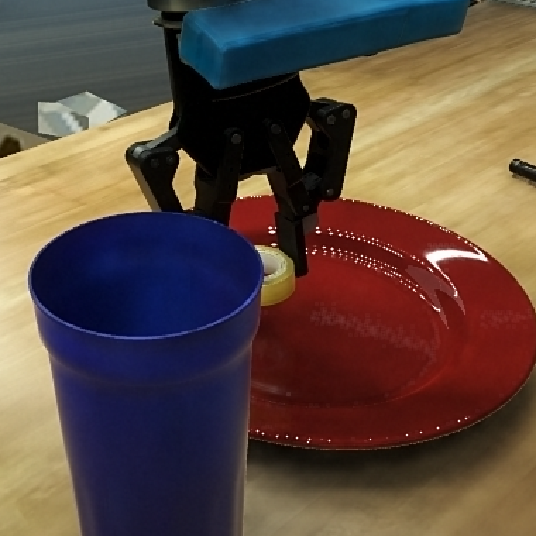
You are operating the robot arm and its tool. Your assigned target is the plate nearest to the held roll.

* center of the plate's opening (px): (302, 298)
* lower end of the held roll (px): (257, 285)
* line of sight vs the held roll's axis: 57°
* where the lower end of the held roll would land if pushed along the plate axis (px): (257, 304)
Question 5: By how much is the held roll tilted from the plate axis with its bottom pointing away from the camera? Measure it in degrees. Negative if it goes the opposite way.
+1
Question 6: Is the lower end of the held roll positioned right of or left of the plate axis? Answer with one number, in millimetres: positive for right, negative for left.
-27.2
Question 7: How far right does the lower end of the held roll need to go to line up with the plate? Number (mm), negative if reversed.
+27.2
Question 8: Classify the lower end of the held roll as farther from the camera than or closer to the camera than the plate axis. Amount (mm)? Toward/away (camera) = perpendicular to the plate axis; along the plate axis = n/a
9.3 mm closer
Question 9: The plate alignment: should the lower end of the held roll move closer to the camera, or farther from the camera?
farther
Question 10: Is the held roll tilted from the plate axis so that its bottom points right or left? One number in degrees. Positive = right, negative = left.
+3
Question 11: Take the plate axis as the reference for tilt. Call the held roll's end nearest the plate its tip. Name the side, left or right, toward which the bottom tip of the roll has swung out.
right
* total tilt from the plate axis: 3°
